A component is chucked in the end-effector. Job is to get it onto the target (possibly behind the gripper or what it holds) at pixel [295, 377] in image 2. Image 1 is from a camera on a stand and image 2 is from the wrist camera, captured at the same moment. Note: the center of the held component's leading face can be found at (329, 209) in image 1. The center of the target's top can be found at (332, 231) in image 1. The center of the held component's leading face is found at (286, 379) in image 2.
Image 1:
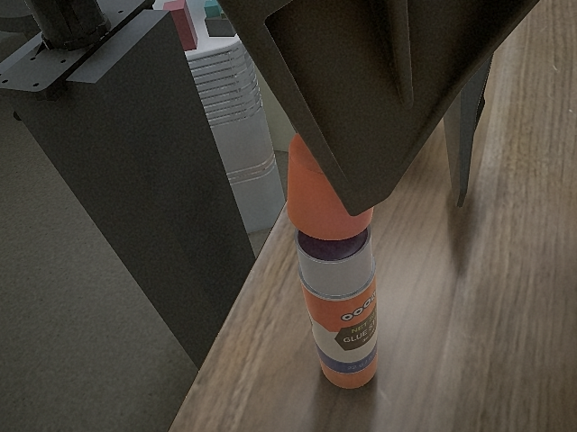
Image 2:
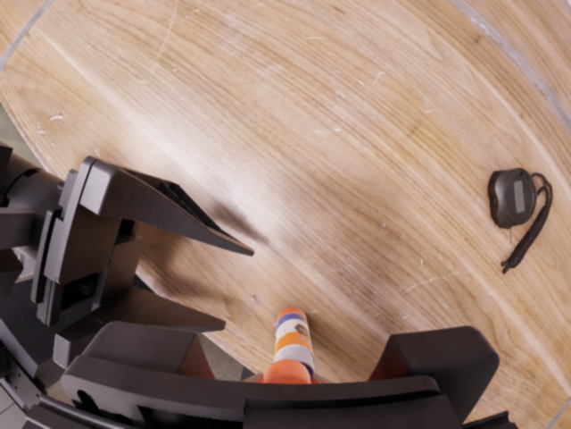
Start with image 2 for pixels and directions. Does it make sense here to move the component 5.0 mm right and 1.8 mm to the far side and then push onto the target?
No. Swing the component's back end 10° to the far side, pivoting on its leading end. Then make that move, and guide it straight on.
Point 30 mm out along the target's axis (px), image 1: (322, 162)
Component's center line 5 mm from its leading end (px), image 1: (330, 197)
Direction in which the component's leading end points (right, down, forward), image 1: [-0.01, 0.71, 0.71]
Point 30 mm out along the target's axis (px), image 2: (297, 407)
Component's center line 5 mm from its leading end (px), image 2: (287, 383)
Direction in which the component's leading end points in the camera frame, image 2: [0.00, 0.15, 0.99]
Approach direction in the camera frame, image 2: [0.00, -0.02, 1.00]
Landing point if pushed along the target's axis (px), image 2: (286, 375)
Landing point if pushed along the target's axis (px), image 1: (330, 219)
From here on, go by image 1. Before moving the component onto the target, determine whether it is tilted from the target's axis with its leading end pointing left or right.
Left
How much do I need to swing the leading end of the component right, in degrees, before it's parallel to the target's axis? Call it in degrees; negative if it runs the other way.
+9
